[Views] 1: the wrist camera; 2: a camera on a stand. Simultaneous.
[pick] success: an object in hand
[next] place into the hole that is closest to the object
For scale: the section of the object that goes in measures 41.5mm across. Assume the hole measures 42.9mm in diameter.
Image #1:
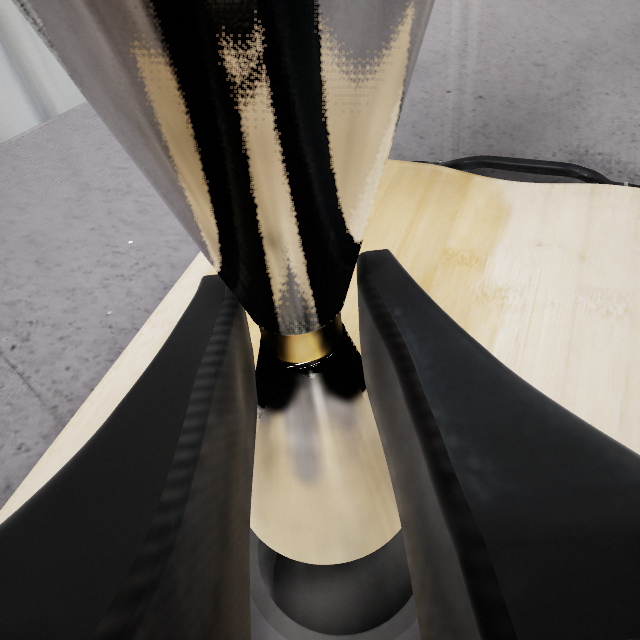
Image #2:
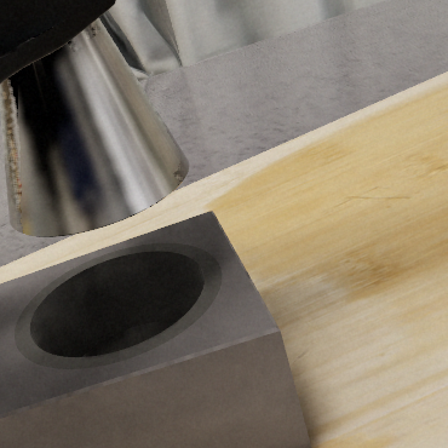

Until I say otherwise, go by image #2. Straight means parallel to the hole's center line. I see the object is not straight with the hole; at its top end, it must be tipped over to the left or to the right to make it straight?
It must be tipped to the left.

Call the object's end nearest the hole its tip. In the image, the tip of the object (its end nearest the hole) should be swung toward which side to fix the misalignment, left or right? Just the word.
right

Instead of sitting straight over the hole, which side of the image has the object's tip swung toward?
Left

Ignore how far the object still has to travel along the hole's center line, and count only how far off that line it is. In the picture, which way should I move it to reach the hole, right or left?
left

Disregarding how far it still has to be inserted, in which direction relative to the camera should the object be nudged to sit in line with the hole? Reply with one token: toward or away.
toward
